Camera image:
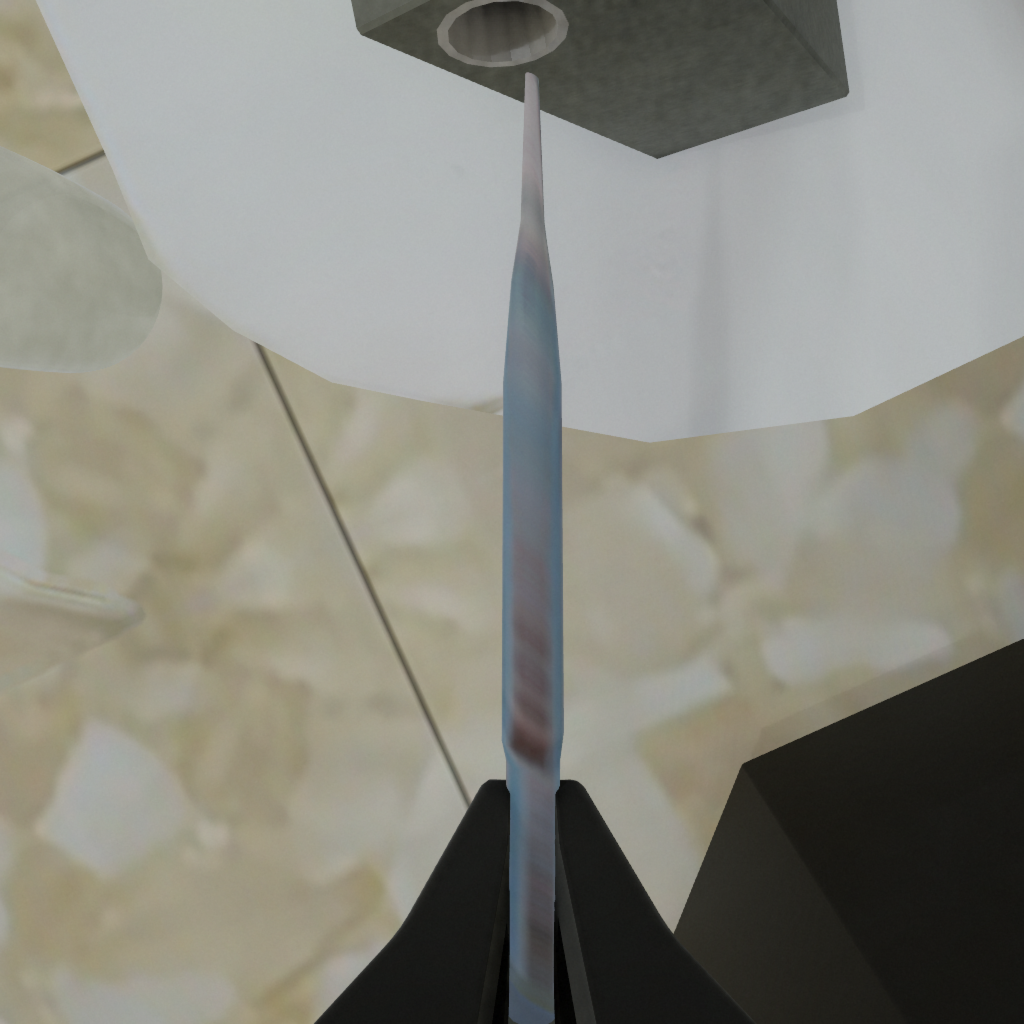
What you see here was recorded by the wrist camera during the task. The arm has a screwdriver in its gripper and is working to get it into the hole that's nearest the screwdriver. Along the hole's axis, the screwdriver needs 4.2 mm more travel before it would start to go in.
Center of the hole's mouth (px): (503, 33)
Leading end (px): (532, 77)
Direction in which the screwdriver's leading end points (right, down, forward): [0.00, -0.99, -0.11]
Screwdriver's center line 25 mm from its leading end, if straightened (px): (573, 314)
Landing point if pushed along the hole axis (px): (524, 35)
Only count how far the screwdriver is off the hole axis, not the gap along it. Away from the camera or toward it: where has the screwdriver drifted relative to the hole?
Away from it
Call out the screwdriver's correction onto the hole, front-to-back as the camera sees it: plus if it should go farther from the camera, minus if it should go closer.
-2 mm
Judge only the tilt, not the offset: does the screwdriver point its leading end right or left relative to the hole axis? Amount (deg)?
10° right
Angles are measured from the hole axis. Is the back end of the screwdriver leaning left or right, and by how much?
Left, 10°
